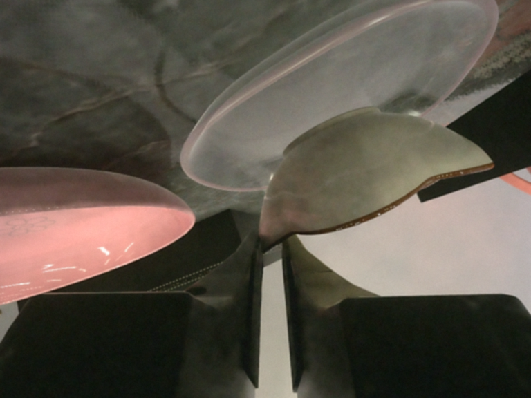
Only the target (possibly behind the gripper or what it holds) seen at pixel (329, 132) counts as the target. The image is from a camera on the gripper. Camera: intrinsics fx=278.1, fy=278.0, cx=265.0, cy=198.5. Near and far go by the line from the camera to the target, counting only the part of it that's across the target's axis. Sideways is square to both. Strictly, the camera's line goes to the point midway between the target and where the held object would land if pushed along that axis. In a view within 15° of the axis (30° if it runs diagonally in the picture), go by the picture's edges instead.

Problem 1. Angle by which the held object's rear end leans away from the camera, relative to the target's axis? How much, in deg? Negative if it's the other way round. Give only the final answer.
+4
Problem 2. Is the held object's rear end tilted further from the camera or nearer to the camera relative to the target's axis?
further
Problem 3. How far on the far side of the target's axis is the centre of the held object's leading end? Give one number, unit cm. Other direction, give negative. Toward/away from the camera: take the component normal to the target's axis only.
-0.78
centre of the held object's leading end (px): (328, 135)
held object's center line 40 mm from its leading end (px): (362, 209)
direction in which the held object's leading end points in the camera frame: [-0.37, -0.92, 0.13]
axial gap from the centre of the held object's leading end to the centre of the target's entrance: 0.36 cm
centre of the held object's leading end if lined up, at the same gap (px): (332, 138)
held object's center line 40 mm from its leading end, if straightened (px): (362, 209)
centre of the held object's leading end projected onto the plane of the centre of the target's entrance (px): (326, 128)
